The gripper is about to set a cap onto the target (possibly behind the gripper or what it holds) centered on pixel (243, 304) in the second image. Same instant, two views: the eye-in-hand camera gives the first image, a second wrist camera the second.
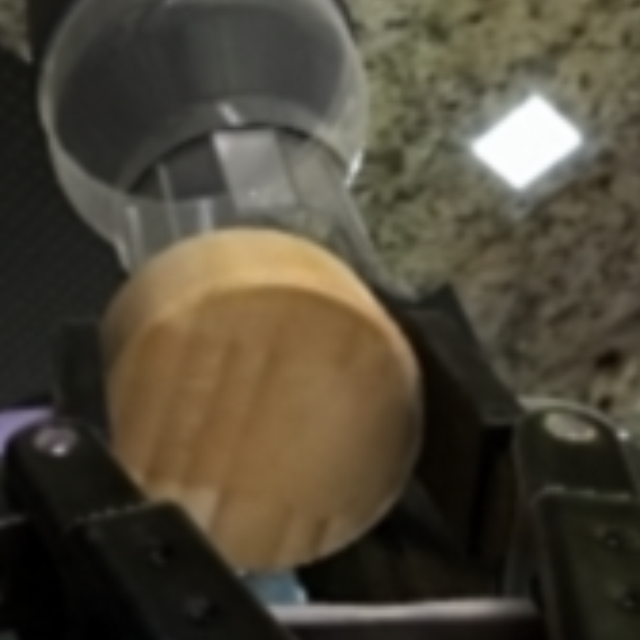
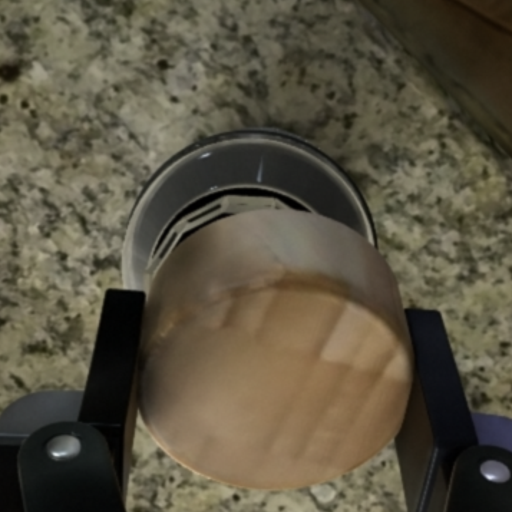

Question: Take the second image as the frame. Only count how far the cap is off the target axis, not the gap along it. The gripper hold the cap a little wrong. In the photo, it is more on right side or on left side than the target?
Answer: Right side

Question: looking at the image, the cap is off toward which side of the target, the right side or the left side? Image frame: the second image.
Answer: the right side

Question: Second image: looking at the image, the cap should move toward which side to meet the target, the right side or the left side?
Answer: the left side

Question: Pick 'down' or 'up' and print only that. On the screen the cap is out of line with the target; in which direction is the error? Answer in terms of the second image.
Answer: up

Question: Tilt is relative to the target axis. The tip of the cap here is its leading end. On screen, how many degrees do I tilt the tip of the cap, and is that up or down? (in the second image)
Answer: 25.3°, down

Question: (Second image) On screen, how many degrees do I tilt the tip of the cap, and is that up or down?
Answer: 25.3°, down
